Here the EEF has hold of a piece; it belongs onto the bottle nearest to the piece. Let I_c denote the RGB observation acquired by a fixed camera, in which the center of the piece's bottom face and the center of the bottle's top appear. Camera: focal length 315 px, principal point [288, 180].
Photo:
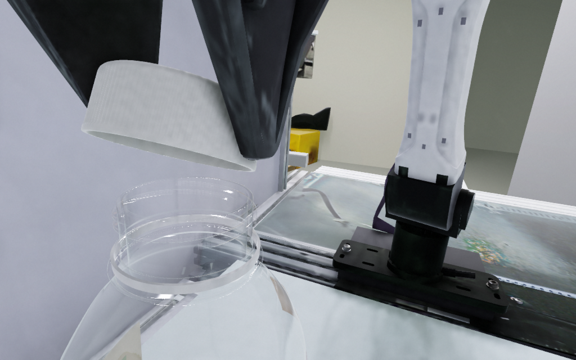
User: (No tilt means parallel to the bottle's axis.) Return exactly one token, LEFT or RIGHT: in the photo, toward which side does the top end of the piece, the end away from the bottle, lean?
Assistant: RIGHT
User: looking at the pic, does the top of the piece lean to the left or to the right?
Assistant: right
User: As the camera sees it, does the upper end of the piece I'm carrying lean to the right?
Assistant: Yes
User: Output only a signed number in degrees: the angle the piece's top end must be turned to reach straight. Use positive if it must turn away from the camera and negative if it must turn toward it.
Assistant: -17
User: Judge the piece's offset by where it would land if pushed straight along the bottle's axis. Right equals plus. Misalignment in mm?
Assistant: -3 mm
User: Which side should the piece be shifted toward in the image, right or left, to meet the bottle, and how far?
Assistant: Right, 3 mm
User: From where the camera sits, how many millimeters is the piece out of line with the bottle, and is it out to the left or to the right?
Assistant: 3 mm, to the left
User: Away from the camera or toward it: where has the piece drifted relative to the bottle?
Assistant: Toward it
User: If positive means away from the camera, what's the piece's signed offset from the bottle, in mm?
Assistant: -4 mm
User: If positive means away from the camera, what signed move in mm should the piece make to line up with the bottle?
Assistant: +4 mm
